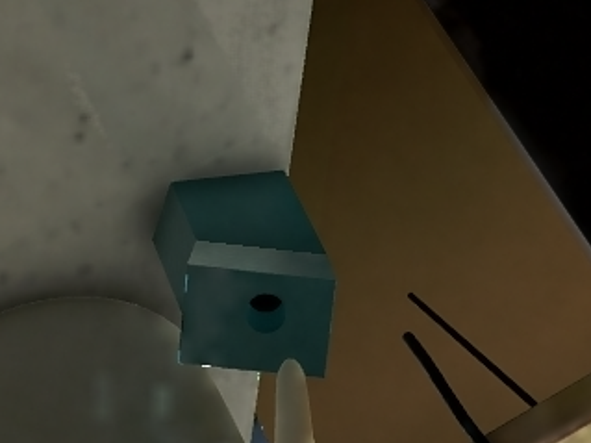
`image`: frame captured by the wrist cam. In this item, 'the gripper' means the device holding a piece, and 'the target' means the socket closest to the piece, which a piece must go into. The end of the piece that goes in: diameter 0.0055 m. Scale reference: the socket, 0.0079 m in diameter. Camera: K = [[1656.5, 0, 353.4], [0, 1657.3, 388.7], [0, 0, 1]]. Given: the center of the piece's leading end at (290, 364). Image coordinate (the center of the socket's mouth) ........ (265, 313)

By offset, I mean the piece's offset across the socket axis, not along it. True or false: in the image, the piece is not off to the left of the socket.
True

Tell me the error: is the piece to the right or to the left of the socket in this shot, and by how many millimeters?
To the right, 4.5 millimeters

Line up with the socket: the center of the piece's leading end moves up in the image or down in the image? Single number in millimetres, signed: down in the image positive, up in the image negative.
-7.3

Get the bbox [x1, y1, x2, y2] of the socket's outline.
[246, 293, 285, 333]

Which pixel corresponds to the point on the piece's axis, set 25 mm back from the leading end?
(291, 388)

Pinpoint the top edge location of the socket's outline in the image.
(265, 293)

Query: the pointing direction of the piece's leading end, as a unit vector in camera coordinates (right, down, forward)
[-0.05, -0.18, 0.98]

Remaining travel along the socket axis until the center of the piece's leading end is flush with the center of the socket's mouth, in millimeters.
Unclear from nearly end-on: probably 0 to 29 mm. A side view would help.

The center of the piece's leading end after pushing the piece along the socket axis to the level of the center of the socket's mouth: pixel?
(288, 349)
